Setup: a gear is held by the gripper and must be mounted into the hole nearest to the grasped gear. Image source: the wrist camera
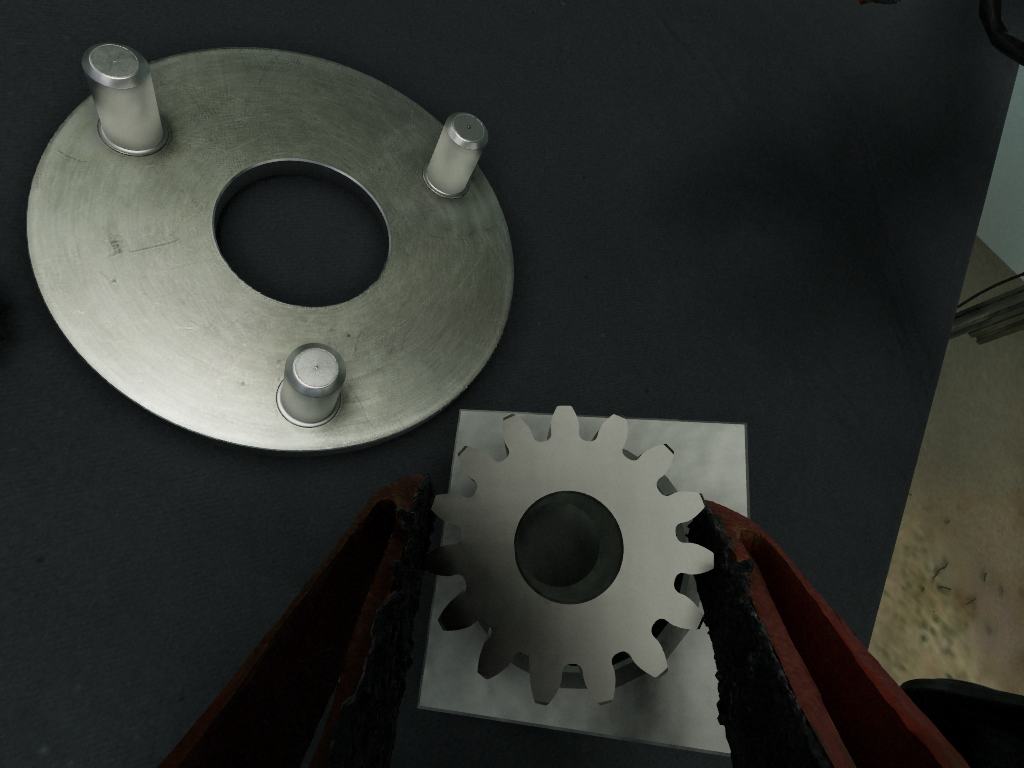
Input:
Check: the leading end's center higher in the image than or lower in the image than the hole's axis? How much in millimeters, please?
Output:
higher, 1.1 mm
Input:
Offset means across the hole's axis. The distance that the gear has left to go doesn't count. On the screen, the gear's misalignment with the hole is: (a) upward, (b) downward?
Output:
(a) upward
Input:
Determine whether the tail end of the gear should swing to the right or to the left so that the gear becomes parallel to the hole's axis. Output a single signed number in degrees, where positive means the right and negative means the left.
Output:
-9
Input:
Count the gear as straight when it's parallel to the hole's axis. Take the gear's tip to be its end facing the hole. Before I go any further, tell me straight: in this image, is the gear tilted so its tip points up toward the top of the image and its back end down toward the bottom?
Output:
Yes
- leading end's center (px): (558, 543)
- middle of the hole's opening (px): (580, 556)
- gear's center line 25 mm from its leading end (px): (568, 546)
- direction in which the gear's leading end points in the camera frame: [0.02, 0.25, 0.97]
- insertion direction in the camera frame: [0.17, 0.36, 0.92]
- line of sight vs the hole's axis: 6 degrees
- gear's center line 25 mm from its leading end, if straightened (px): (541, 525)
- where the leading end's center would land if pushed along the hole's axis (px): (565, 551)
